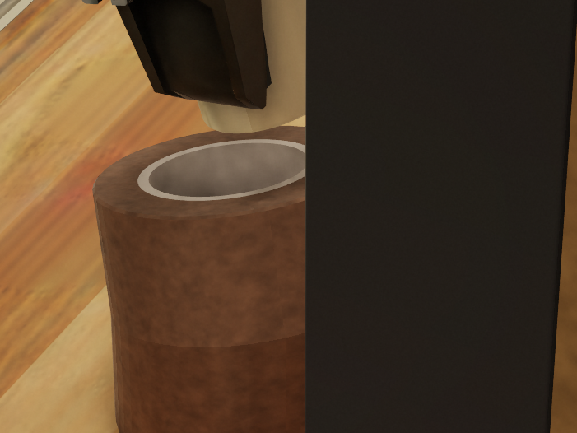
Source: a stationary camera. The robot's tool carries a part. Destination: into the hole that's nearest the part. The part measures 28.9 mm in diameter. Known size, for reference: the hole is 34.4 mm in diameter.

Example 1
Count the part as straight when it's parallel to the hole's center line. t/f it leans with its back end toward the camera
true
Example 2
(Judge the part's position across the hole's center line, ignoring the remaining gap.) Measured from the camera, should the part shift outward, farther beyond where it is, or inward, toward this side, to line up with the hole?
Outward
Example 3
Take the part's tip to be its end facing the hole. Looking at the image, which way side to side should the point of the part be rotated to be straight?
Left
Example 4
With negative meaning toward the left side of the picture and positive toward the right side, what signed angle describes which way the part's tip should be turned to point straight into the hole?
-9°
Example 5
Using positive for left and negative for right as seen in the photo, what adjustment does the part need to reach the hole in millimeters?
+10.6 mm
